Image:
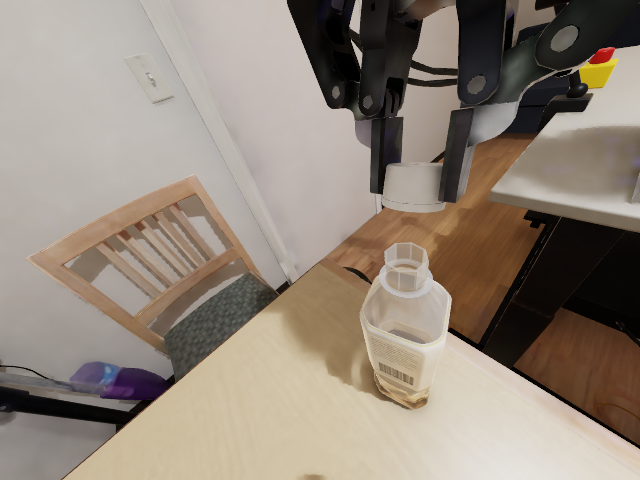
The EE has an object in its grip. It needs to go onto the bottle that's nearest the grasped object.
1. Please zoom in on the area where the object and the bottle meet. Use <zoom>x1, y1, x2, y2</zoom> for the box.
<zoom>340, 160, 490, 310</zoom>
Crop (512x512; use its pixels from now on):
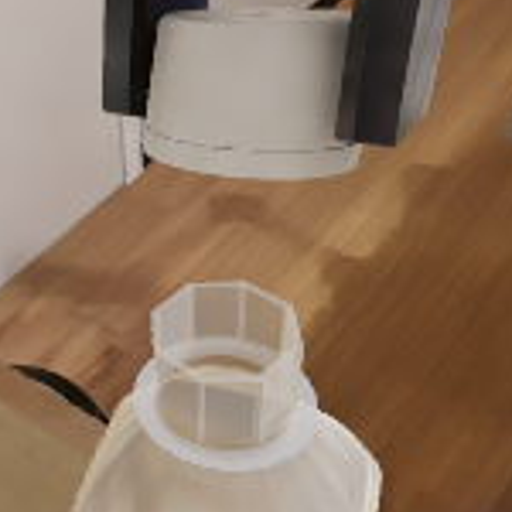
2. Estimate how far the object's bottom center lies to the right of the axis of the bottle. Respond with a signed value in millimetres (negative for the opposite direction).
2.4
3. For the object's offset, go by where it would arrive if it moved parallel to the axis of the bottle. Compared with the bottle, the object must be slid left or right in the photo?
Left
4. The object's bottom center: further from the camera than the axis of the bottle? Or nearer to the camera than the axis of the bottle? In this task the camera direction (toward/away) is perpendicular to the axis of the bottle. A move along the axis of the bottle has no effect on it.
further
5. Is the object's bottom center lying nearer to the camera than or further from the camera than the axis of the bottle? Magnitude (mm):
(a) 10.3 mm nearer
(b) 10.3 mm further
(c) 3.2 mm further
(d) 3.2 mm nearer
b
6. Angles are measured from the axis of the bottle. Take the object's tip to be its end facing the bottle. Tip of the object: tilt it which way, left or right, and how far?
5° to the right
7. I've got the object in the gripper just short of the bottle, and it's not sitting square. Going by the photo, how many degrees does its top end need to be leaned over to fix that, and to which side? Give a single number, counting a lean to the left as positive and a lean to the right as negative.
5°
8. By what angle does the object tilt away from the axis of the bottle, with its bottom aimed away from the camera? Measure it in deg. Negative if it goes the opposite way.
-20
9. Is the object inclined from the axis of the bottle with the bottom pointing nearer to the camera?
yes
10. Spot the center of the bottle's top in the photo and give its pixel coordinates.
(223, 328)
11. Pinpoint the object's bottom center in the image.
(245, 154)
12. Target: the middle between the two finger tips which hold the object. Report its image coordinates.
(255, 116)
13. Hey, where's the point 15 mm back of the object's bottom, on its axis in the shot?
(259, 56)
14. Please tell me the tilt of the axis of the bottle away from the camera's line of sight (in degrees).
44 degrees
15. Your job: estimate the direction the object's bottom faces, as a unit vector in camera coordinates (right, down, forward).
[0.03, 0.92, 0.40]
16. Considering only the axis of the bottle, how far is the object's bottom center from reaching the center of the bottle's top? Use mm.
29.6 mm
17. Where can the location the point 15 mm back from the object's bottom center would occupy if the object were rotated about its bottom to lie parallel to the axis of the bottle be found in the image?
(249, 67)
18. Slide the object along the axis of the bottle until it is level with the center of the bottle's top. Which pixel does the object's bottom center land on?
(239, 289)
